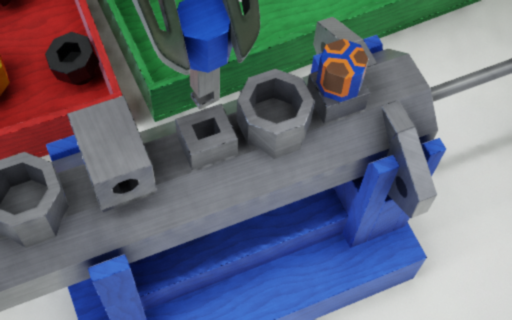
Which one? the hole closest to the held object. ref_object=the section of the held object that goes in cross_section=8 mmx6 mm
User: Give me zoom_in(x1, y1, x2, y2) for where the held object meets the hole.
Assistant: zoom_in(100, 20, 260, 180)
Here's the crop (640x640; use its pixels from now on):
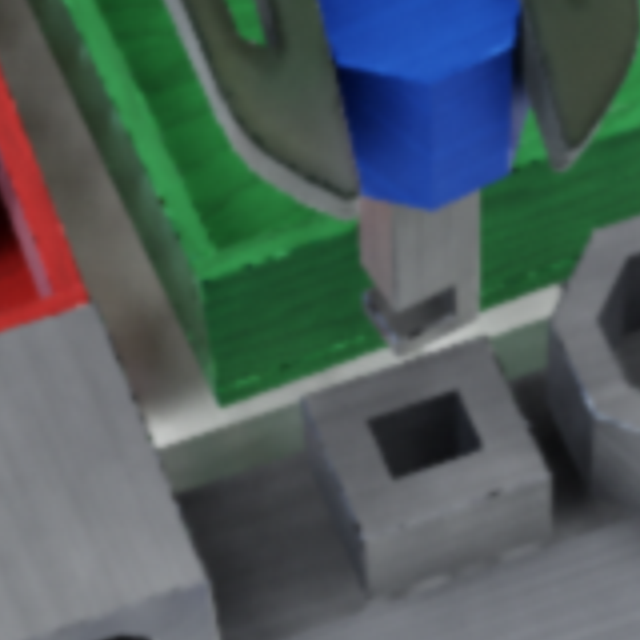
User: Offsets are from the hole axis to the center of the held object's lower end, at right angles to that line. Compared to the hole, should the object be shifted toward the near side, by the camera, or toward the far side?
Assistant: Toward the far side, 0.7 mm.
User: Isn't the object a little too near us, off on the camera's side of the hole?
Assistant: Yes
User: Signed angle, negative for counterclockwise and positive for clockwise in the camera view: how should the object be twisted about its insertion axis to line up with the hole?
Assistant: 9°
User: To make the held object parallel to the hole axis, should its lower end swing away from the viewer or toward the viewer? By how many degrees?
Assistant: 1° away
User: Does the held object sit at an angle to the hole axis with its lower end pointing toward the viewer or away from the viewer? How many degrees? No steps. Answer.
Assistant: 1° toward
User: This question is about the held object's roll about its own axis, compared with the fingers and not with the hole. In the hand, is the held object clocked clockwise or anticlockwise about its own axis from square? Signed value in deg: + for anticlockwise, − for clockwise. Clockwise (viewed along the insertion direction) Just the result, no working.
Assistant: 15
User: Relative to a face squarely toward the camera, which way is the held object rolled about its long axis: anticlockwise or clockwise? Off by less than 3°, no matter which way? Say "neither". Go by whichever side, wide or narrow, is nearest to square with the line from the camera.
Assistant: Anticlockwise
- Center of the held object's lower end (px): [421, 314]
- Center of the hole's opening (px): [425, 434]
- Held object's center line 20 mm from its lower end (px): [417, 170]
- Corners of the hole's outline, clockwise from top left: [365, 419], [457, 388], [485, 449], [392, 481]
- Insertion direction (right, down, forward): [-0.04, 0.47, 0.88]
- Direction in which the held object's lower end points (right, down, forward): [-0.05, 0.48, 0.87]
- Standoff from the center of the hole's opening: 20.8 mm
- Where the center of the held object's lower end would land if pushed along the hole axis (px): [426, 441]
